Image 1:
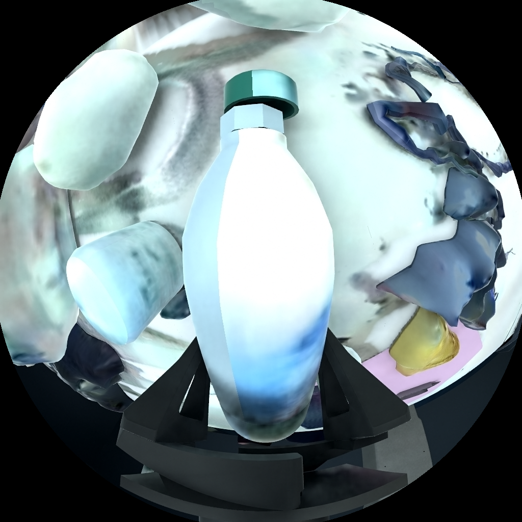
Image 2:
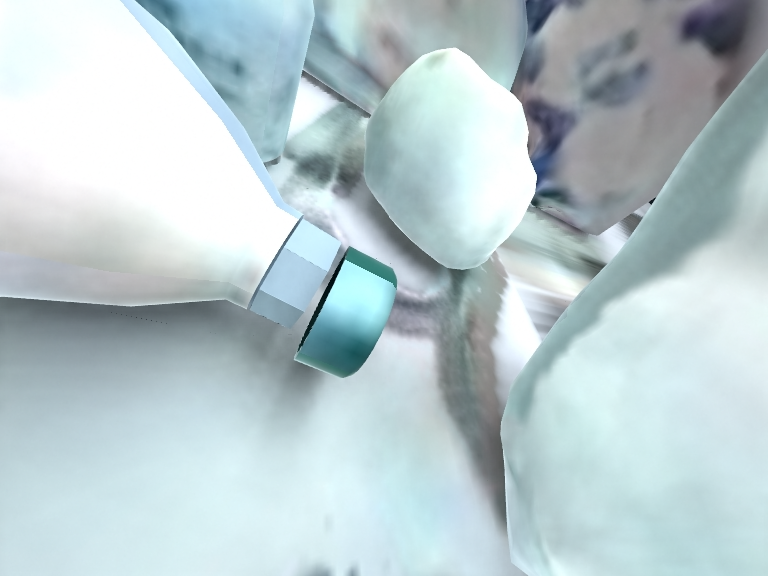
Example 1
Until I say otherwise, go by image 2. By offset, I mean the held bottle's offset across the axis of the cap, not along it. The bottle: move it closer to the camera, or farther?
Closer

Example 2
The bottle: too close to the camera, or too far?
Too far

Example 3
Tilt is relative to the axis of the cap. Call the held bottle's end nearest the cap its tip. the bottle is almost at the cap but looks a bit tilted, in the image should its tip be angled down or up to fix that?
its tip should be angled up.

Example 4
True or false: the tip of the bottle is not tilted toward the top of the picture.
True

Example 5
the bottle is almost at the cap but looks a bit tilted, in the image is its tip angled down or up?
its tip is angled down.

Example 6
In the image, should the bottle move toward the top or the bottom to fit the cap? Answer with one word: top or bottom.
bottom

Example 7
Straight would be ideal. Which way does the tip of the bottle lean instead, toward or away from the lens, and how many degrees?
Away from the lens, 6°
